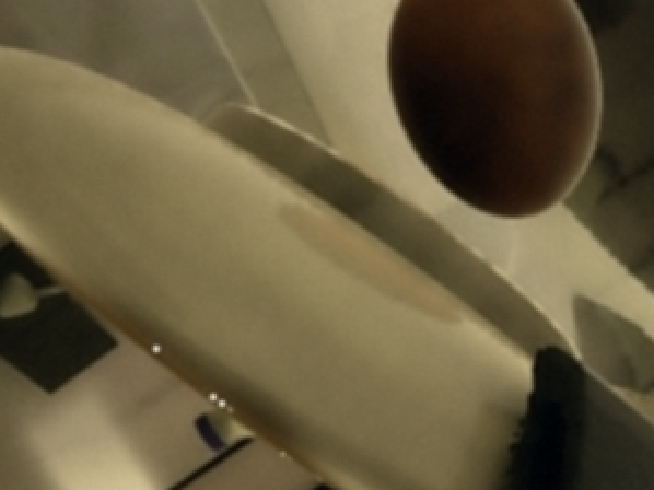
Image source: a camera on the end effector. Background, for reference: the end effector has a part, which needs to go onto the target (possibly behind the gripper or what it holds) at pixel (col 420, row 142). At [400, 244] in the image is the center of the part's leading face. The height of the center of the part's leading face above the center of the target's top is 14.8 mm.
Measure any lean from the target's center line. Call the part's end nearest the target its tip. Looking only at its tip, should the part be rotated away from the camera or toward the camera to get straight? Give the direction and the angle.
Toward the camera, 2°
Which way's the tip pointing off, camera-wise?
Away from the camera.
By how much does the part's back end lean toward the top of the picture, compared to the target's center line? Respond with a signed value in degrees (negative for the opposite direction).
-20
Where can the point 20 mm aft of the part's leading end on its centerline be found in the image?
[339, 327]
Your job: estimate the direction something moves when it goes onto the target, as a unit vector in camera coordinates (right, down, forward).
[0.82, -0.56, 0.14]
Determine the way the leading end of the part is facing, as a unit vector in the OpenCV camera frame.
[0.58, -0.81, 0.12]
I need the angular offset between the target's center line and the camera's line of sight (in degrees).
77
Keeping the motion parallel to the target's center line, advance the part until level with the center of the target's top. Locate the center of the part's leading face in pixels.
[462, 203]
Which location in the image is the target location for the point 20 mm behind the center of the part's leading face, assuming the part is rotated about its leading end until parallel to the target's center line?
[315, 302]
